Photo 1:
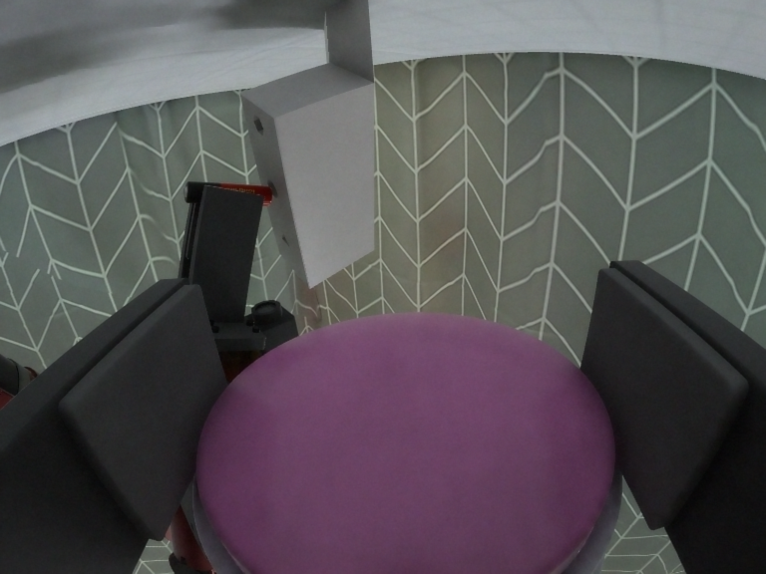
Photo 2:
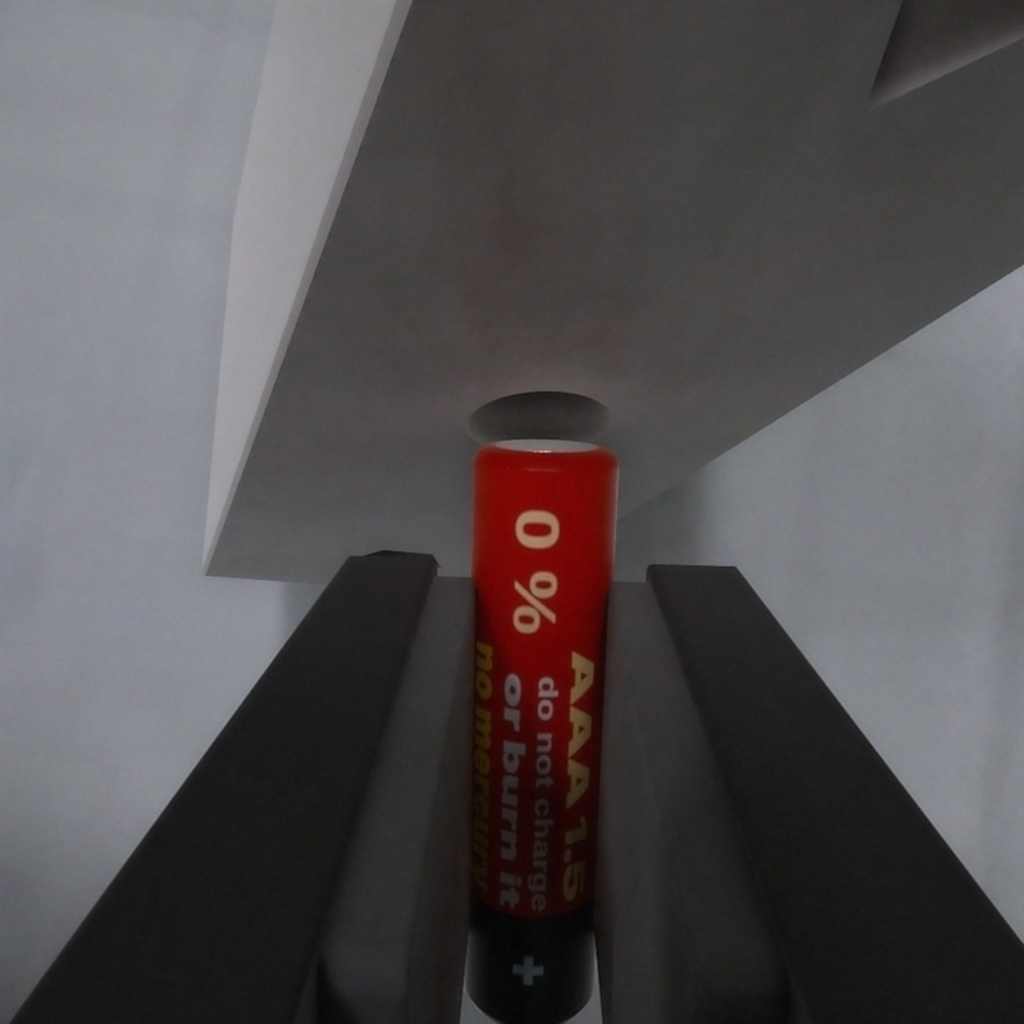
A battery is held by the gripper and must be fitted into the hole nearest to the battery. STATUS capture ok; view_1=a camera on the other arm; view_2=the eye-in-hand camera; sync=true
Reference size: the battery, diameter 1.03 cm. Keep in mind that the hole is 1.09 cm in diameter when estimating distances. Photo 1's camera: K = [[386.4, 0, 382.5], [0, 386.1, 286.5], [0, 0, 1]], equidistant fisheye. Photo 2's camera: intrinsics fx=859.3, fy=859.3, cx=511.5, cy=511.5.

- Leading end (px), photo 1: x=269, y=196
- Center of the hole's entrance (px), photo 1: x=272, y=188
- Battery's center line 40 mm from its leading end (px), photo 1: x=193, y=192
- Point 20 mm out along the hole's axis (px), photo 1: x=237, y=206
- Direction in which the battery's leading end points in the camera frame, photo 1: [0.75, -0.05, 0.65]
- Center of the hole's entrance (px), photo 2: x=539, y=425
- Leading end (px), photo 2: x=546, y=444
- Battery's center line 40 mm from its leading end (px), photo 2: x=530, y=950
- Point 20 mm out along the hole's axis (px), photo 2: x=553, y=696
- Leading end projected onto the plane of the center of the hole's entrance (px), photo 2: x=544, y=407
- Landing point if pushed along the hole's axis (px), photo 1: x=274, y=193

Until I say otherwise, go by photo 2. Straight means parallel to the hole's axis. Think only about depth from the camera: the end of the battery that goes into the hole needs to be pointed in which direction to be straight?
Away from the camera

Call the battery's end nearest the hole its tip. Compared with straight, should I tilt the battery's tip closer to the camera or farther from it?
Farther from the camera.

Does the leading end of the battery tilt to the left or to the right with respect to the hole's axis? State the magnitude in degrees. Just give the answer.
Right, 4.8°

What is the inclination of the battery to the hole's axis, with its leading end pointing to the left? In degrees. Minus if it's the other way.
-4.8

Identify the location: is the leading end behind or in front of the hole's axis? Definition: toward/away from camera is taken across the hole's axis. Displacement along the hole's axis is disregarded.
In front

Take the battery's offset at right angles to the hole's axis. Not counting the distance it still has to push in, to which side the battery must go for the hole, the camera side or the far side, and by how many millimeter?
To the far side, 2.9 mm.
